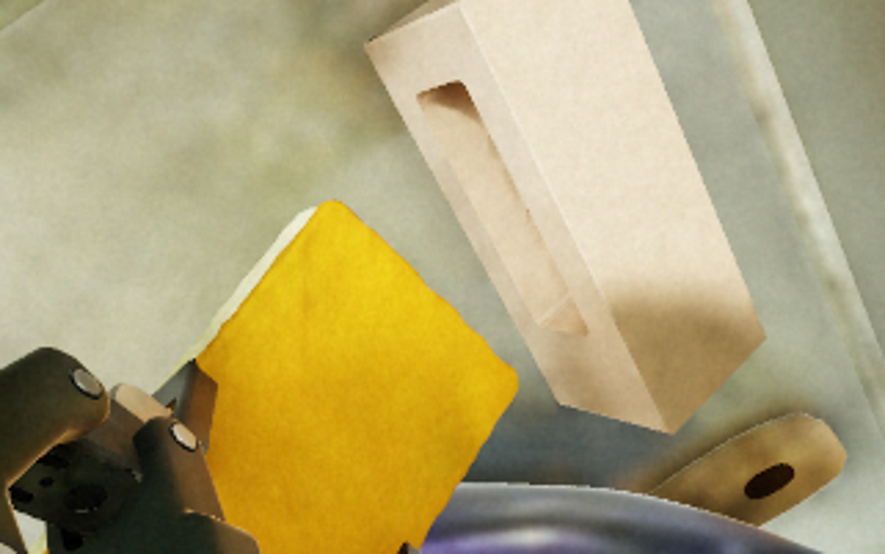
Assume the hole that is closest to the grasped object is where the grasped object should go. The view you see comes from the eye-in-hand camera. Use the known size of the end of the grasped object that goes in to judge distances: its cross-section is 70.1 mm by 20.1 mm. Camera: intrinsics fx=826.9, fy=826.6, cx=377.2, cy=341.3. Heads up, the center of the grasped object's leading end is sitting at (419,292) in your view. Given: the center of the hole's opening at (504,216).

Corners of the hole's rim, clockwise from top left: (412,93), (461,78), (592,336), (538,327)
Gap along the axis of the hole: 25.6 mm
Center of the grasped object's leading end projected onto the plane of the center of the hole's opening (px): (490,234)
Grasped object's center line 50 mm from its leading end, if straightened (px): (263,418)
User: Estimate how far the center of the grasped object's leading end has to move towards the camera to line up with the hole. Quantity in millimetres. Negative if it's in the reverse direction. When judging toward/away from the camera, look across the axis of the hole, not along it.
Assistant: 11.2
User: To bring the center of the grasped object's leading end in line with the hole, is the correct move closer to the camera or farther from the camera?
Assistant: Closer
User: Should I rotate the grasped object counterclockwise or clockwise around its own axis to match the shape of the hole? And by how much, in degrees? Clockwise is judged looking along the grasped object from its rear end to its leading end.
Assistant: Clockwise, 5°
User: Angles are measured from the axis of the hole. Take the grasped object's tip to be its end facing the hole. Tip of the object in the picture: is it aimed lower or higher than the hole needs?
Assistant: higher
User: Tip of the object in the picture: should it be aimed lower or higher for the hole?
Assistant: lower
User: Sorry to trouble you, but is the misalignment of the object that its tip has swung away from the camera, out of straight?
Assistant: Yes
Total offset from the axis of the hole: 11.2 mm
